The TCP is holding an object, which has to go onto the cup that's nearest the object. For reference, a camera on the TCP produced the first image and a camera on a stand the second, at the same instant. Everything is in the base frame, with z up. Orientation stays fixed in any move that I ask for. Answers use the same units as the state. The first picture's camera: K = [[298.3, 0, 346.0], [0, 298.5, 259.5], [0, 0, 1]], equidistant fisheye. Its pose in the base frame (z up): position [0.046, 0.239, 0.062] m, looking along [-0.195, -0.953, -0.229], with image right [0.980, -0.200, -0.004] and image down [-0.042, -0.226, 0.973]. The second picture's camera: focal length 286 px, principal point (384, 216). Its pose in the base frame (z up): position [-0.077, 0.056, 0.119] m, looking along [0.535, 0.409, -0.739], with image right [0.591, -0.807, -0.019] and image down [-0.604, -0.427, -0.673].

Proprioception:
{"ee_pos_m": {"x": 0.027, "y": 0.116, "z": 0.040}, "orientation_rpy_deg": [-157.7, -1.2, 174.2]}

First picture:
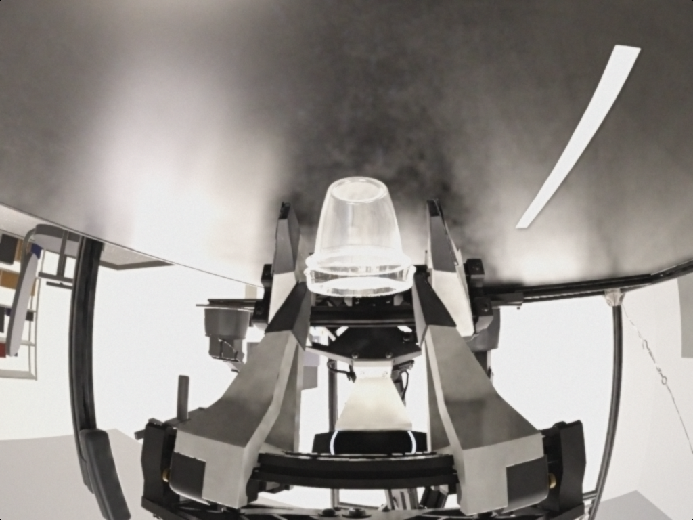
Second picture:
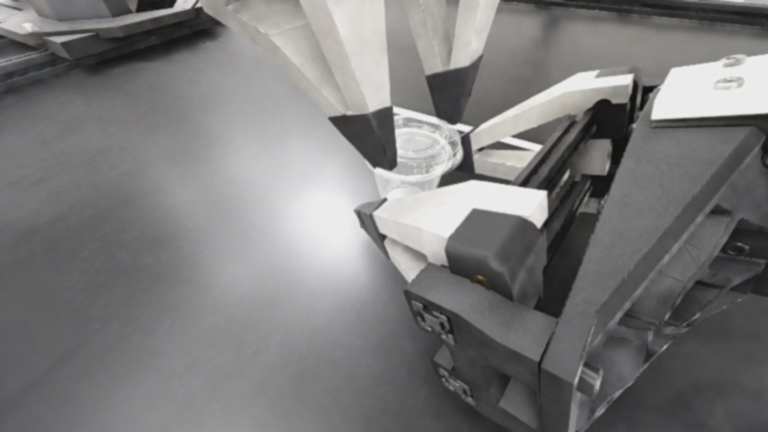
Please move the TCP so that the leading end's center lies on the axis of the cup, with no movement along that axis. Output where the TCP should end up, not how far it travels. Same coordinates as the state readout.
{"x": 0.027, "y": 0.118, "z": 0.040}
